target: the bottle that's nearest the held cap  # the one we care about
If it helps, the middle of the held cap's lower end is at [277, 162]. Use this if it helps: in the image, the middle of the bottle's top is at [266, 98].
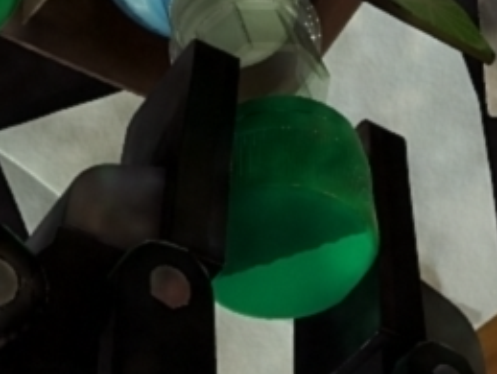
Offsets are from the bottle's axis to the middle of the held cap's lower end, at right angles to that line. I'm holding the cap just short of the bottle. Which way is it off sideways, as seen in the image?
Left.
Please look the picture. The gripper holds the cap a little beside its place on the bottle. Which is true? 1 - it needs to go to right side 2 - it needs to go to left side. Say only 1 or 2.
1
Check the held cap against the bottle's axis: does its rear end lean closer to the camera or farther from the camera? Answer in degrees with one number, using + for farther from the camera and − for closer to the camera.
4.2
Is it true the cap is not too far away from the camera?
No
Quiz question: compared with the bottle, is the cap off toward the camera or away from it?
Away from it
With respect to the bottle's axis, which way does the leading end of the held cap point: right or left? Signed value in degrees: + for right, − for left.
10.1
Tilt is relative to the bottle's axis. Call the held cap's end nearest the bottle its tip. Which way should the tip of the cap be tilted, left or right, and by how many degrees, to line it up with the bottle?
Left, 10.1 degrees
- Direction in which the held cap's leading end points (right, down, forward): [-0.11, -0.50, 0.86]
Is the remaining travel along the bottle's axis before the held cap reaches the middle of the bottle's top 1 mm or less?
No
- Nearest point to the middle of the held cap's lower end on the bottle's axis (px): [280, 138]
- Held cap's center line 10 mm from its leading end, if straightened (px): [292, 203]
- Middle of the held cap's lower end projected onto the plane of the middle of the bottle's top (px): [263, 121]
